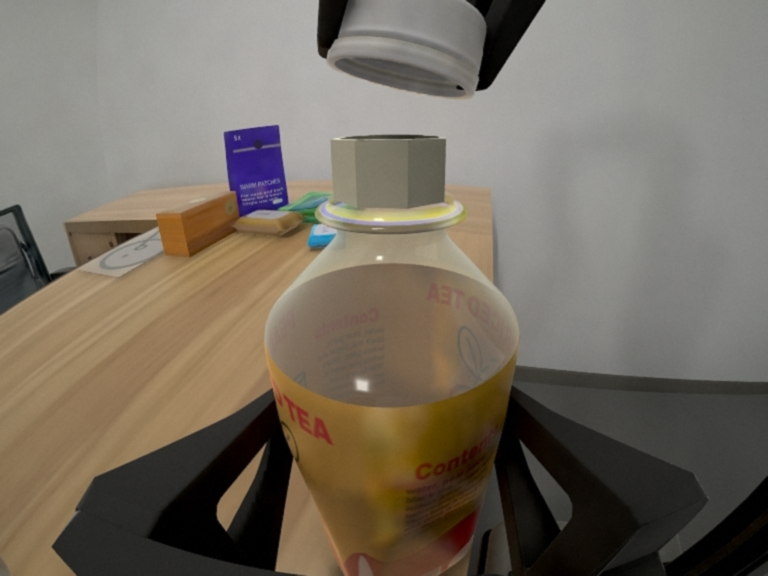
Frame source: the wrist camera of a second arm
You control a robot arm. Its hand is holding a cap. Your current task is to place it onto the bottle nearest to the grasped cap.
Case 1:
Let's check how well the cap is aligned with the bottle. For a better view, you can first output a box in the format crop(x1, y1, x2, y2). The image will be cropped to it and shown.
crop(230, 0, 490, 260)
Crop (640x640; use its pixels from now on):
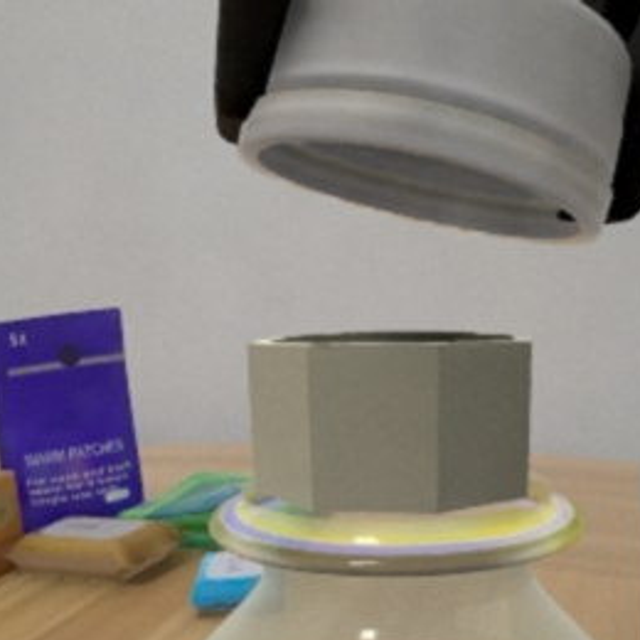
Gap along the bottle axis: 12 mm
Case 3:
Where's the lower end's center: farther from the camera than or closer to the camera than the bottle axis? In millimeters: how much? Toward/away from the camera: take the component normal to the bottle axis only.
Unclear from this view: somewhere between 3 mm closer and 15 mm farther. A closer look or another angle would help.
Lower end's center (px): [418, 192]
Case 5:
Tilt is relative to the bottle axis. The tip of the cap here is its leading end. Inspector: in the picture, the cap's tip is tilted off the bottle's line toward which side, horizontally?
Left
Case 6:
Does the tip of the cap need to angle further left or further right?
Further right
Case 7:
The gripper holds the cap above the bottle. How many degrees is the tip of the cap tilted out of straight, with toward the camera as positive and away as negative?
+4.6°
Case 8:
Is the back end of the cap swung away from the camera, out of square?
Yes
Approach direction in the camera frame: [0.02, 0.89, 0.46]
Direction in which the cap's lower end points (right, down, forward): [-0.23, 0.89, 0.39]
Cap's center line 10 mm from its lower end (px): [446, 84]
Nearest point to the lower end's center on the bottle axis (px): [392, 192]
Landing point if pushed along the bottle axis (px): [420, 335]
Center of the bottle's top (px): [394, 336]
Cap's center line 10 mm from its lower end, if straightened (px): [416, 78]
